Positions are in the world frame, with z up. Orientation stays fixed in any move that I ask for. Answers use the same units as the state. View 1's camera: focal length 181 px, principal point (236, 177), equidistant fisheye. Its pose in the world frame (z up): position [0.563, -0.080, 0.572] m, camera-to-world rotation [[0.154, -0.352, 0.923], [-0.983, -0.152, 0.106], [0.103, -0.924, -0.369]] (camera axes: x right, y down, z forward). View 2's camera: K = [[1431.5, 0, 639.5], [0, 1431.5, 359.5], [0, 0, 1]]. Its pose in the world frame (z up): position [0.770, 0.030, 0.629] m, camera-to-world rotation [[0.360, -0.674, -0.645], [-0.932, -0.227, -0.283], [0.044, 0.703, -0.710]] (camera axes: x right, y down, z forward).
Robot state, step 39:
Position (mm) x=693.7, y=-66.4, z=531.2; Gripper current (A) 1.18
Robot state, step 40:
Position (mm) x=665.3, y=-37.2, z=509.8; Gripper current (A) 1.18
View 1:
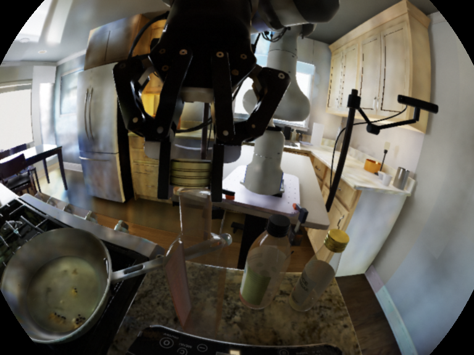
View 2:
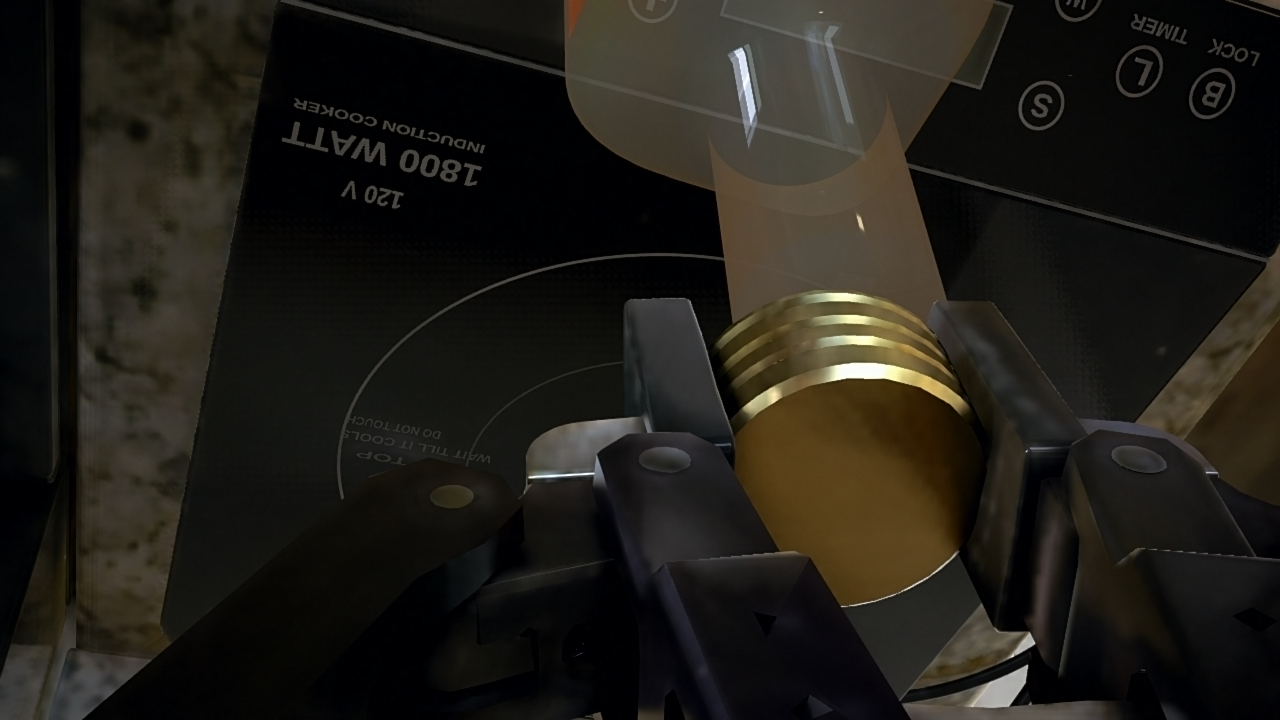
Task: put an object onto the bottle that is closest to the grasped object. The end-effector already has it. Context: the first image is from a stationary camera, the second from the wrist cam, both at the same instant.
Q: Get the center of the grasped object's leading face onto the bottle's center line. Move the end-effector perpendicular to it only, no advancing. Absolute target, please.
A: x=669.5, y=-39.5, z=509.8

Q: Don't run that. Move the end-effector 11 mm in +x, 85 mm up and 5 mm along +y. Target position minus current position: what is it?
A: x=11.0, y=5.0, z=85.0

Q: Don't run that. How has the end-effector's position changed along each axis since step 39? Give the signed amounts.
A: x=-28.4, y=29.2, z=-21.4
